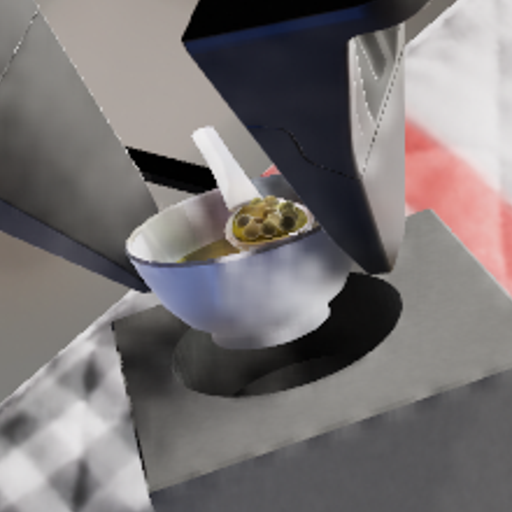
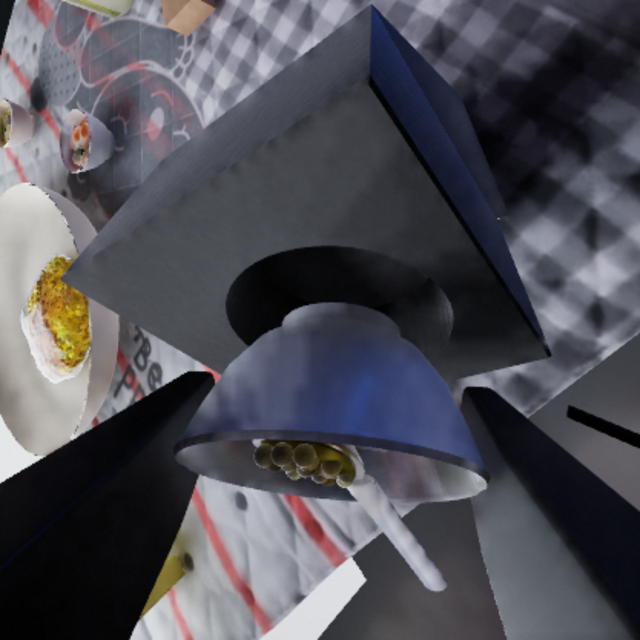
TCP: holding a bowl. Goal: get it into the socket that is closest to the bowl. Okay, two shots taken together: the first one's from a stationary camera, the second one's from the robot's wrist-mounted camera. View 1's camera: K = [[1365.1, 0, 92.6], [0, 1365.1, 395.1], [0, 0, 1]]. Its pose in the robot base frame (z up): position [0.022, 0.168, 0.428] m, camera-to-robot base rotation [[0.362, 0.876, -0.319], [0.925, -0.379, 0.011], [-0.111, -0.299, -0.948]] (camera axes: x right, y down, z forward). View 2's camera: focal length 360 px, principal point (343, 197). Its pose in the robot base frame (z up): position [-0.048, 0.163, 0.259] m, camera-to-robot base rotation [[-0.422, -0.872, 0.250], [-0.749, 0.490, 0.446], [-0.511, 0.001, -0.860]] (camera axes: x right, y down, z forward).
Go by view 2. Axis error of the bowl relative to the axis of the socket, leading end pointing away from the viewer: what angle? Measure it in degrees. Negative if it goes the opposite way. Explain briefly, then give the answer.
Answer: If it were straight, the bowl would be seen about 59° from end-on
It's seen about 65° from end-on
Its rear end leans 65 - 59 = 6° away from the viewer, so its leading end points toward the viewer
=> -6

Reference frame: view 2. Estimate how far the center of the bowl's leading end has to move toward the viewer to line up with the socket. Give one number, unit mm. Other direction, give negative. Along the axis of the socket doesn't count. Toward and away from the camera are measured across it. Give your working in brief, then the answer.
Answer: View 2: leading end at (340, 333), socket at (337, 325)
View 1: leading end at (270, 323), socket at (284, 331)
Let g be the gap along the axis, d the offset away from view 2's camera, and s the offset to the right in view 2
s ≈ 0.6 mm
In view 2 it looks 1.3 mm out along the axis: 0.85 g + 0.53 d = 1.3
In view 1 it looks -1.8 mm across the axis (right is positive): 0.56 d - 0.83 s = -1.8
Solving: g = 3.0 mm, d = -2.3 mm
=> -2.3
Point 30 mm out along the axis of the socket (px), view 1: (234, 176)
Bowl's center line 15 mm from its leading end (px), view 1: (249, 243)
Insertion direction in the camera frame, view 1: [0.33, 0.83, 0.45]
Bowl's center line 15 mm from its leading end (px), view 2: (332, 433)
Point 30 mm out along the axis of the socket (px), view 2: (318, 549)
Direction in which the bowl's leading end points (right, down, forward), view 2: [0.07, -0.69, 0.72]
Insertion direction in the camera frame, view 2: [0.06, -0.62, 0.79]
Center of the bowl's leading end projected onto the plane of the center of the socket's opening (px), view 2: (341, 317)
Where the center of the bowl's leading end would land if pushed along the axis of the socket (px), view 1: (275, 338)

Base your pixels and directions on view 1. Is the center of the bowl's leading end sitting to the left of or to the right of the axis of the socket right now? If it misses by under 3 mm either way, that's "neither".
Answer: neither
